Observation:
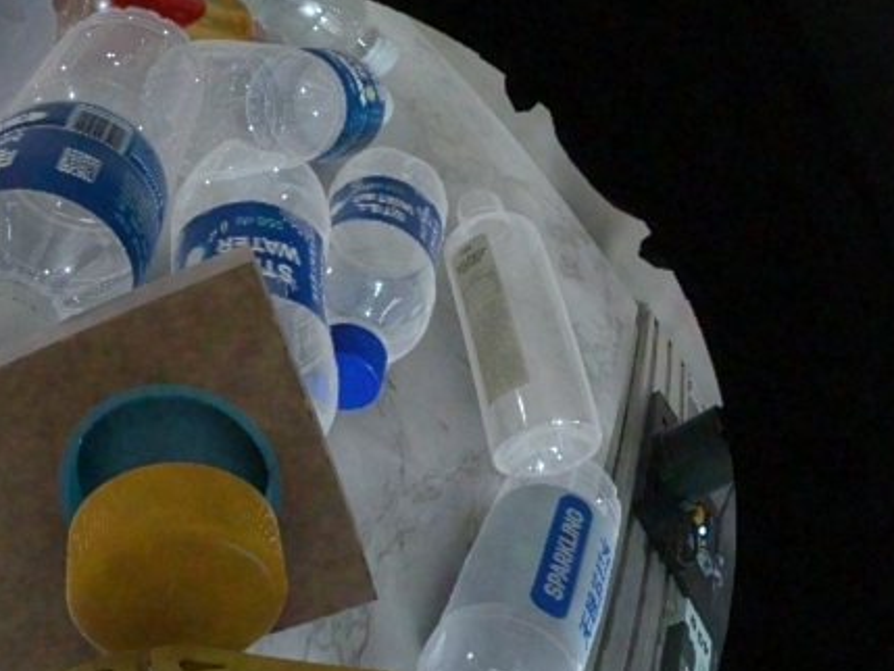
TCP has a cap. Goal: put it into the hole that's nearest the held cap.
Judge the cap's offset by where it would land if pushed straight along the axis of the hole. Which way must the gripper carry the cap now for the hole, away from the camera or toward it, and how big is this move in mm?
Toward the camera, 1.5 mm.
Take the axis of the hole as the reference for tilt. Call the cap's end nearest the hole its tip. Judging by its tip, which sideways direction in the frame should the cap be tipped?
Right
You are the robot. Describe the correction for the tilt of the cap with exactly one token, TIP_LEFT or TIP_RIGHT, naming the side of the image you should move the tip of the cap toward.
TIP_RIGHT
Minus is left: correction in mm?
-2.4 mm
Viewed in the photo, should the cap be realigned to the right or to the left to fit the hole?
Left
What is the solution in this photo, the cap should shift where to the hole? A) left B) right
A
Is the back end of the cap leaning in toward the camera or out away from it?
away
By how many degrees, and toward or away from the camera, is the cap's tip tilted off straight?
13 degrees, toward the camera.
